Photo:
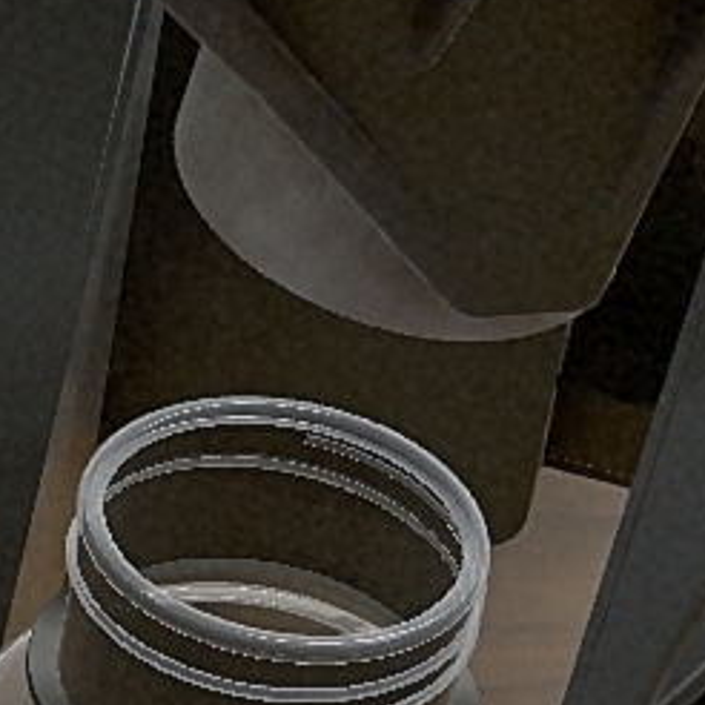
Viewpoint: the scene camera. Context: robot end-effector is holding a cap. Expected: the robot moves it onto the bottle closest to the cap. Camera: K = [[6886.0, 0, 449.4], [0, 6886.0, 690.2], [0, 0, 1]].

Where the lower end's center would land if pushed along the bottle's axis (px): (366, 349)

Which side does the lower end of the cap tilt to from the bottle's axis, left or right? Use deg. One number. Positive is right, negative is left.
-6.5

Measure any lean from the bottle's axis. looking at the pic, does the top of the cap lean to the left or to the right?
right

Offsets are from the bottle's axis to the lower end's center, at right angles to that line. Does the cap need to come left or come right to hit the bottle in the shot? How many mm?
Left, 3.6 mm

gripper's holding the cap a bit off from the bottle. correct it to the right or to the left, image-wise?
to the left
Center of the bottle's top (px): (286, 515)
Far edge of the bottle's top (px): (311, 397)

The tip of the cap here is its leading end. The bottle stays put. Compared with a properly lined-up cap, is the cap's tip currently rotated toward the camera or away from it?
The tip is rotated 2.3° away from the camera.

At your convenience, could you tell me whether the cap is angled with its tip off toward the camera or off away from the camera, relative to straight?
Away
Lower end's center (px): (398, 190)

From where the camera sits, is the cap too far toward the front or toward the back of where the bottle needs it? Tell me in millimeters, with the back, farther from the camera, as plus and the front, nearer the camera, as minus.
+24.7 mm

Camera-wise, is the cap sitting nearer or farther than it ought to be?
farther
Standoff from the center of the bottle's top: 15.8 mm
